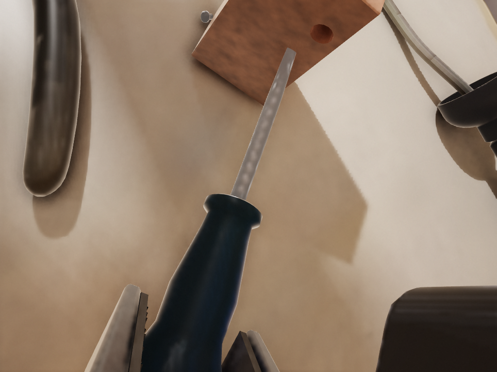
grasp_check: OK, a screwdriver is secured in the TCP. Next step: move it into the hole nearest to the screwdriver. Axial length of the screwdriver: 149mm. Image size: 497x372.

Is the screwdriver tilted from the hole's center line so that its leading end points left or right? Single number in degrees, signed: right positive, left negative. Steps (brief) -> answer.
Leading end at (291, 50)
50 mm back along its center line: (250, 163)
If it were straight, that would be at (242, 159)
The difference has a component of 8.4 px right
At about 3.11 px/mm, that's 8.4 / 3.11 = 2.7 mm
Its rear end leans asin(2.7 / 50) = 3° that way, so its leading end points left
So: -3
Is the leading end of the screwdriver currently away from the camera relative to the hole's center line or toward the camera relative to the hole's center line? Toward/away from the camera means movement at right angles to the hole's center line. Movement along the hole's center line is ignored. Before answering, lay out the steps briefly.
Leading end at (291, 50), hole at (321, 34)
Gap along the axis ≈ 9.2 mm
Pushed straight in, it lands at (299, 33)
Its miss has a component of 8.1 px away from the camera
Scale that way ≈ 2.07 px/mm
Offset = 8.1 / 2.07 = 3.9 mm
So: away
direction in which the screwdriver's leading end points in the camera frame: [0.31, -0.87, 0.39]
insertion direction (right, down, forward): [0.36, -0.84, 0.40]
